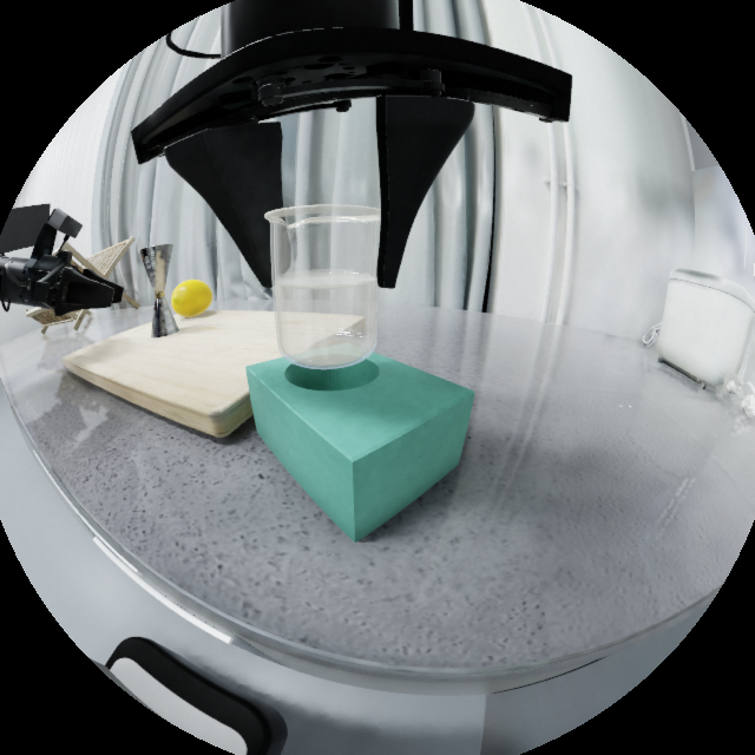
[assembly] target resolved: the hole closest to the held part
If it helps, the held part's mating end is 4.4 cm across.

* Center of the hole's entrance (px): (331, 369)
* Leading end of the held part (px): (327, 351)
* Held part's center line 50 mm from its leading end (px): (326, 237)
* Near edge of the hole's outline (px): (333, 390)
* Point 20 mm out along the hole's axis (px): (330, 328)
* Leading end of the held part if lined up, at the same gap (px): (331, 348)
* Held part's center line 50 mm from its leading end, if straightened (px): (327, 237)
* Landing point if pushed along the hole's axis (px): (328, 373)

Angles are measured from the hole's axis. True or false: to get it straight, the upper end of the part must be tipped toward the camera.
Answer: False

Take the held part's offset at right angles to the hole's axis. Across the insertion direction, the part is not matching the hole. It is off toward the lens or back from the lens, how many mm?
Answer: Toward the lens, 4.6 mm.

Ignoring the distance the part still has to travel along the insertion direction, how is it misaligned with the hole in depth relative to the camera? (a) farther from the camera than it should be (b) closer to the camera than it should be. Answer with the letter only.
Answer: b
